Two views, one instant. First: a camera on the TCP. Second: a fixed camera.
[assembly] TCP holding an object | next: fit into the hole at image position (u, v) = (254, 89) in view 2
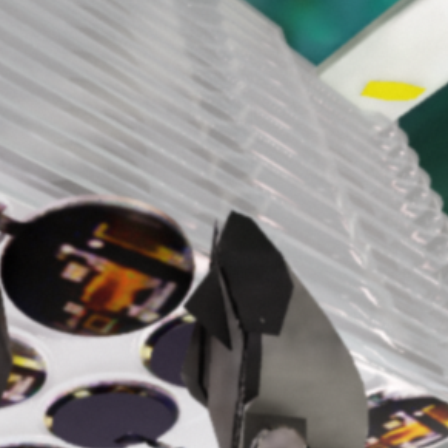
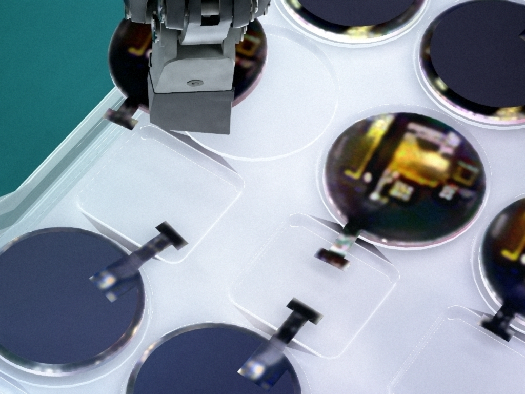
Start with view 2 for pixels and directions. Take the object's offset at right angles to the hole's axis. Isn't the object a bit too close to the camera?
No

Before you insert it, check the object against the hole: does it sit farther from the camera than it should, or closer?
Farther

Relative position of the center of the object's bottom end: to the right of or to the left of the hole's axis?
Left

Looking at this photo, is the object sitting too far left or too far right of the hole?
It's sitting too far left.

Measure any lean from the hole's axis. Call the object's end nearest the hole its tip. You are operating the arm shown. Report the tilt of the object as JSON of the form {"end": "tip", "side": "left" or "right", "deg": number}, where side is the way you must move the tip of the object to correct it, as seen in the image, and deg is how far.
{"end": "tip", "side": "left", "deg": 5}

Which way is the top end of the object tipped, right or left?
It's tipped left.
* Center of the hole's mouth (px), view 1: (73, 289)
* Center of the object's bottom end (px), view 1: (98, 265)
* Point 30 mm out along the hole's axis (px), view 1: (69, 403)
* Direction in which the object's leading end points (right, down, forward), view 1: [-0.04, -0.55, 0.84]
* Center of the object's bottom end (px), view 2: (188, 56)
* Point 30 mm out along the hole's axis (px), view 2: (257, 21)
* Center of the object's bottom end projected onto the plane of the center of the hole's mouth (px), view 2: (188, 71)
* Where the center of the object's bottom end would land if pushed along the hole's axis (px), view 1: (98, 243)
